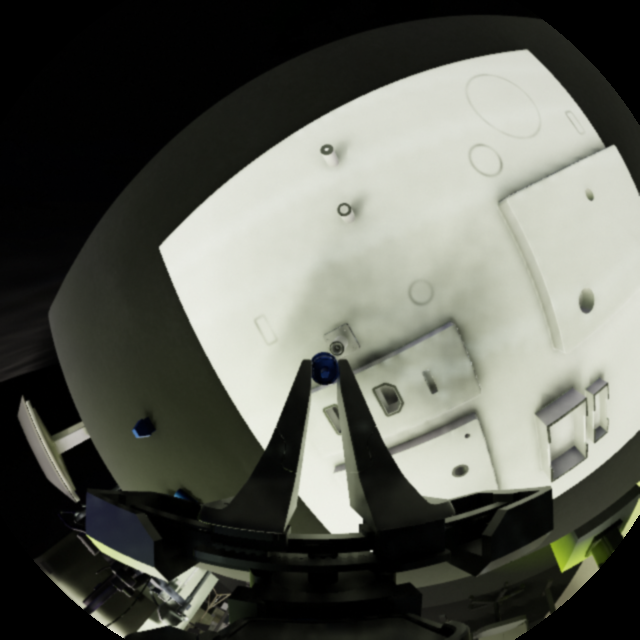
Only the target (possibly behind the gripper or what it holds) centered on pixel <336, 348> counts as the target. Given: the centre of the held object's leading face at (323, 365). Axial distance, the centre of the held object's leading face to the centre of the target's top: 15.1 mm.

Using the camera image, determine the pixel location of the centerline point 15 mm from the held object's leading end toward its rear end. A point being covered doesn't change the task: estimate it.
(324, 371)
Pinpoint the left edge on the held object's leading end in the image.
(309, 365)
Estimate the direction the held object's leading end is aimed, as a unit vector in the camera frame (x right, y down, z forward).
[-0.02, -0.01, 1.00]
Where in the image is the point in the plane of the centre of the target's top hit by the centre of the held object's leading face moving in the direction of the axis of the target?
(329, 357)
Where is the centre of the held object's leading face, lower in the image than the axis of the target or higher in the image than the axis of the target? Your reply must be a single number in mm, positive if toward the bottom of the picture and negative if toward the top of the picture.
5.2
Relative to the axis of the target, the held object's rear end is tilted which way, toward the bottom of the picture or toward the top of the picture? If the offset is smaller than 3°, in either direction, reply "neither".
Up
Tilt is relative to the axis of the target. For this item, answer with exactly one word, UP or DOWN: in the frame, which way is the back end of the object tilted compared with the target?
UP
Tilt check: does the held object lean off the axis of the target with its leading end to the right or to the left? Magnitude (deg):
15° left
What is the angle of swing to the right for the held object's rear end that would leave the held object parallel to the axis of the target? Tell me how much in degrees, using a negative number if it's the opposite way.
-15
